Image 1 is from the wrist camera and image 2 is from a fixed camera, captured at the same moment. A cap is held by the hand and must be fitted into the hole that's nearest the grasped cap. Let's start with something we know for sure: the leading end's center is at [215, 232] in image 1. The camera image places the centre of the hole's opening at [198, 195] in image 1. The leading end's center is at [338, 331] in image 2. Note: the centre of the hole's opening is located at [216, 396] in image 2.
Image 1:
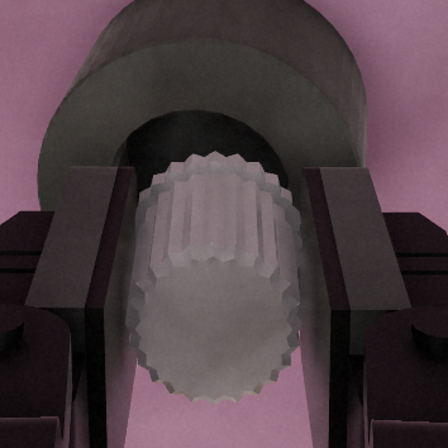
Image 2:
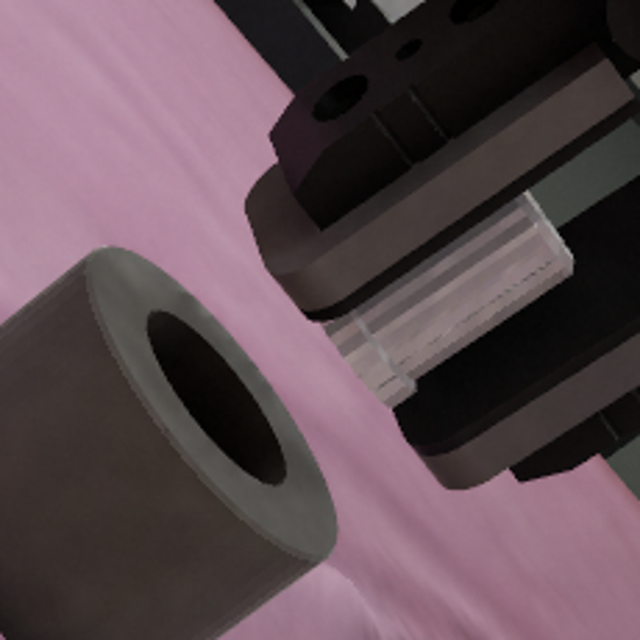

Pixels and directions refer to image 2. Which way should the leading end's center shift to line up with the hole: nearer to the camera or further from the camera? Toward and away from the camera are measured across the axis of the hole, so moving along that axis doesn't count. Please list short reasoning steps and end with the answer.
Image 2: leading end at [338, 331], hole at [216, 396]
Image 1: leading end at [215, 232], hole at [198, 195]
Let g be the gap along the axis, d the offset away from image 2's camera, and s the offset downward in image 2
s ≈ 2.2 mm
In image 2 it looks 13.7 mm out along the axis: 0.96 g + 0.29 d = 13.7
In image 1 it looks 3.3 mm out along the axis: 0.44 g - 0.87 d + 0.21 s = 3.3
Solving: g = 13.2 mm, d = 3.4 mm
Final answer: nearer

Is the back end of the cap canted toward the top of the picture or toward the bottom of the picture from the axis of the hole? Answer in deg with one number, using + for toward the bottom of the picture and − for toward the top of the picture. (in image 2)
3

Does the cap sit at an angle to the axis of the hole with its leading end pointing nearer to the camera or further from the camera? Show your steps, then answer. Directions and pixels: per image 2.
If it were straight, the cap would be seen about 76° from end-on
It's seen about 83° from end-on
Its back end leans 83 - 76 = 7° further from the camera, so its leading end points nearer to the camera
Final answer: nearer
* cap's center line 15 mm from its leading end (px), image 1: [214, 291]
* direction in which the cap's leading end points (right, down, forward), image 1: [0.03, -0.26, 0.96]
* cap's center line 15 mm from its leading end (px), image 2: [461, 247]
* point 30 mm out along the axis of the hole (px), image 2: [450, 217]
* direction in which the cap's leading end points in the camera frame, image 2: [-0.80, 0.57, 0.16]
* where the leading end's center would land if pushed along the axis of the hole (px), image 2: [237, 408]
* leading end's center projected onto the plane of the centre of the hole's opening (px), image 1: [228, 182]

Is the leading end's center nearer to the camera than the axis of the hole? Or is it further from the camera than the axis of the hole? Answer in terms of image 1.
nearer

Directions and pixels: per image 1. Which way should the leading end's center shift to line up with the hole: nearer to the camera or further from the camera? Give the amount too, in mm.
2.8 mm further

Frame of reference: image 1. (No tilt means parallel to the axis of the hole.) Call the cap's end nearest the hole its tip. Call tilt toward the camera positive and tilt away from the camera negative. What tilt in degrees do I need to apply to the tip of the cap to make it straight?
+5°
